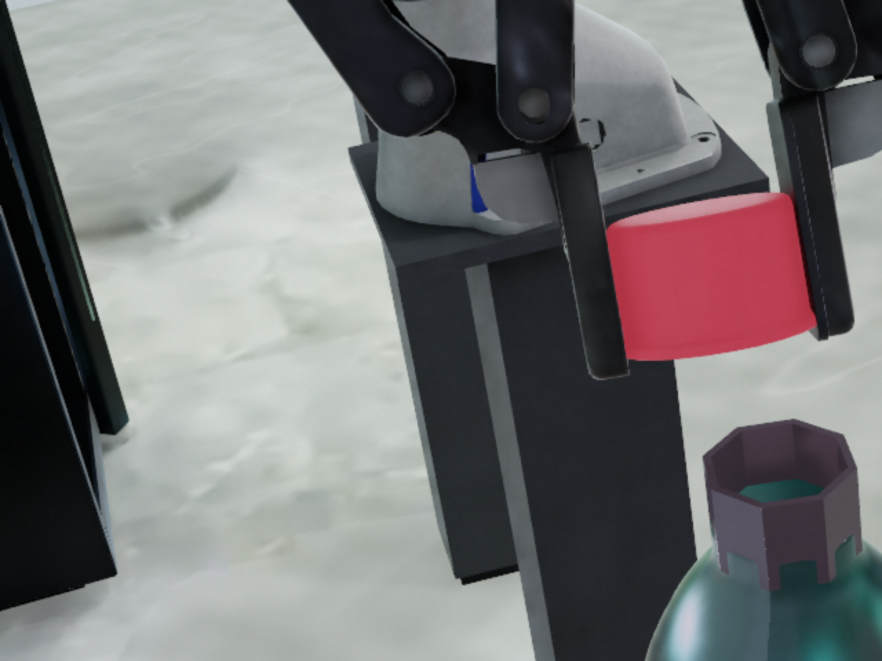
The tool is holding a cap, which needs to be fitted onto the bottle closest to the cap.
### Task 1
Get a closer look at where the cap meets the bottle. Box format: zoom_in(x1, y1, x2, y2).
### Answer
zoom_in(442, 140, 882, 580)
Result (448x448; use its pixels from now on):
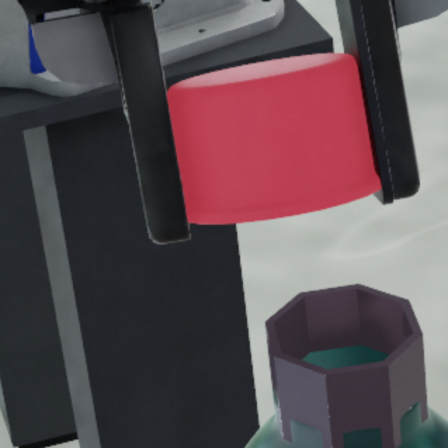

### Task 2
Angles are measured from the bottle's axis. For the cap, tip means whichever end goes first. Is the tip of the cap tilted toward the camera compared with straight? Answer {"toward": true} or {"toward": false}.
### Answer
{"toward": true}

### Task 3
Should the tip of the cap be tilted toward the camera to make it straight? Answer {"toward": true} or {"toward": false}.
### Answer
{"toward": false}

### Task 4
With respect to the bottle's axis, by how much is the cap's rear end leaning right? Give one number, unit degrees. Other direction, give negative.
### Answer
-4.5

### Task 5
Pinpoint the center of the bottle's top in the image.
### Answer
(341, 327)

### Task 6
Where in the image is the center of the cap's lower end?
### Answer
(281, 200)

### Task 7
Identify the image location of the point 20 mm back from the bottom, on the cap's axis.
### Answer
(260, 76)

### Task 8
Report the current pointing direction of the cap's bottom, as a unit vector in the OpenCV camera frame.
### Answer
[0.19, 0.97, 0.13]

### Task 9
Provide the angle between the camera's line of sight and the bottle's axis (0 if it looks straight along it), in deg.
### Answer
55.4°

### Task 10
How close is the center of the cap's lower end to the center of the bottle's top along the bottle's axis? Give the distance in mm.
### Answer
25.6 mm

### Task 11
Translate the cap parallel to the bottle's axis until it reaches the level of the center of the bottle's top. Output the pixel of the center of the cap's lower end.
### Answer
(294, 333)

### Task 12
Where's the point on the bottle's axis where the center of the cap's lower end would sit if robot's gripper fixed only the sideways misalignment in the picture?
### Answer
(330, 193)
